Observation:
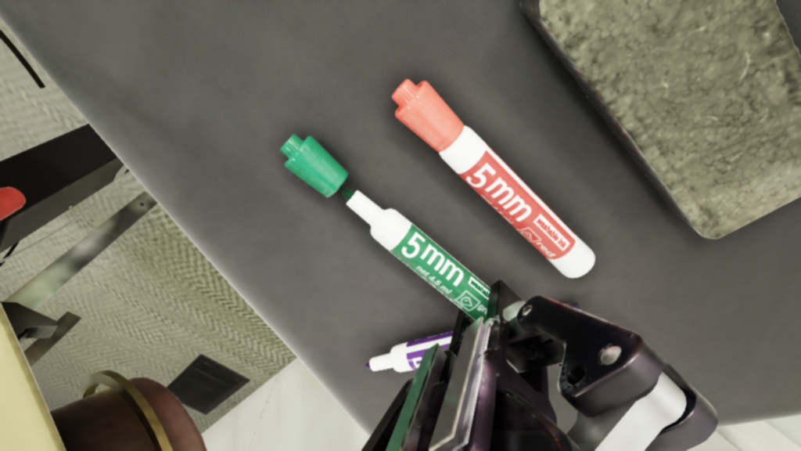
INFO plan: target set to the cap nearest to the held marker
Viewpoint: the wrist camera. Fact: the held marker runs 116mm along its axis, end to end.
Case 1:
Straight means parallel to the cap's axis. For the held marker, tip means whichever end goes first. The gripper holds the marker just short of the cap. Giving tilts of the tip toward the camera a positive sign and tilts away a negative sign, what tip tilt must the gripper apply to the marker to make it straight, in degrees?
+9°
